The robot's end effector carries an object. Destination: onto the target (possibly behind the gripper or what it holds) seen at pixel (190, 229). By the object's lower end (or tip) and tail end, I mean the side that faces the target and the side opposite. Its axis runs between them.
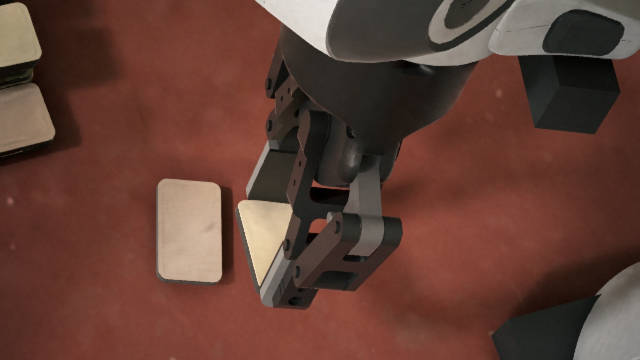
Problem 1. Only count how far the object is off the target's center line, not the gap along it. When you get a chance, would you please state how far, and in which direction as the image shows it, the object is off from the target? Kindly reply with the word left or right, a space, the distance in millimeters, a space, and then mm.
right 30 mm
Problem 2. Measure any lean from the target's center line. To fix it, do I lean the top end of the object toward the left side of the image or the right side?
Left side
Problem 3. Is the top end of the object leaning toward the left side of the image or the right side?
Right side
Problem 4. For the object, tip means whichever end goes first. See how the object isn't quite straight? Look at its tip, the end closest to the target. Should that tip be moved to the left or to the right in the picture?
Right
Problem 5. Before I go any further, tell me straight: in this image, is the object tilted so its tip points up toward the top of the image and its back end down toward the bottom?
No
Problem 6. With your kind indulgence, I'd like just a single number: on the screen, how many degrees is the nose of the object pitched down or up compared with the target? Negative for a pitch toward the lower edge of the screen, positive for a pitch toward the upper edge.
-16°
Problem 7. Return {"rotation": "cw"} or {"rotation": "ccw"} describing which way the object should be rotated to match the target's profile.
{"rotation": "cw"}
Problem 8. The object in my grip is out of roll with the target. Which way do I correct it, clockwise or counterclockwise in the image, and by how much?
Clockwise, by 7°.
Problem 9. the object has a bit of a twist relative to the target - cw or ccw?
ccw
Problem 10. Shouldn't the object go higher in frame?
Yes
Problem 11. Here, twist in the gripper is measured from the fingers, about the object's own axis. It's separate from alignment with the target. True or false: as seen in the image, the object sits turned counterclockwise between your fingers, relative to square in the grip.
True
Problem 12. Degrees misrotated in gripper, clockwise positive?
-6°
